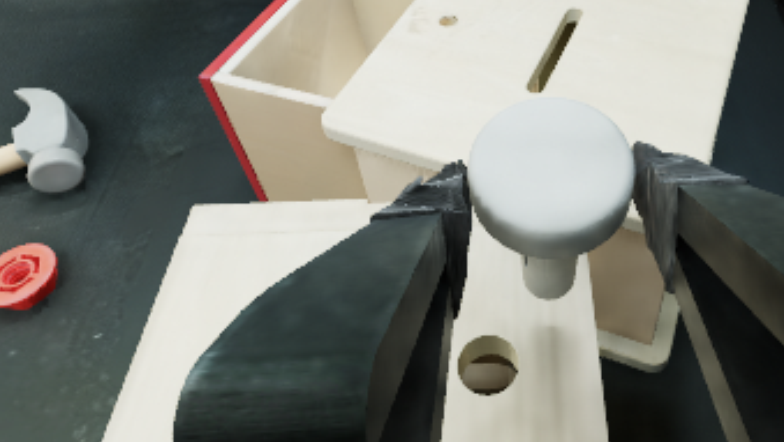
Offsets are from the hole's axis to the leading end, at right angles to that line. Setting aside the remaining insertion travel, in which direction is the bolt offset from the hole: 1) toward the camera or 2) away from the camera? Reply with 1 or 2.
2

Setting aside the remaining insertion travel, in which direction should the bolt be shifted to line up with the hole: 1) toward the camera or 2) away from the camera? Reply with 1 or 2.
1

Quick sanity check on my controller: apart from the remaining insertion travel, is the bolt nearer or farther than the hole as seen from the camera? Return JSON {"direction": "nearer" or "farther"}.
{"direction": "farther"}

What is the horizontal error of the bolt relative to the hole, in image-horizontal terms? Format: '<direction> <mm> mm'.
right 17.2 mm

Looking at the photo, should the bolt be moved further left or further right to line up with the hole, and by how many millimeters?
Further left, 17.2 mm

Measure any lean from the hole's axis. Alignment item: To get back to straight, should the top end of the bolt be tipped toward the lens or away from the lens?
The top end should be tipped 7° away from the lens.

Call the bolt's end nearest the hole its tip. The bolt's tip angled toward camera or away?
away

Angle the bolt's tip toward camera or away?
toward
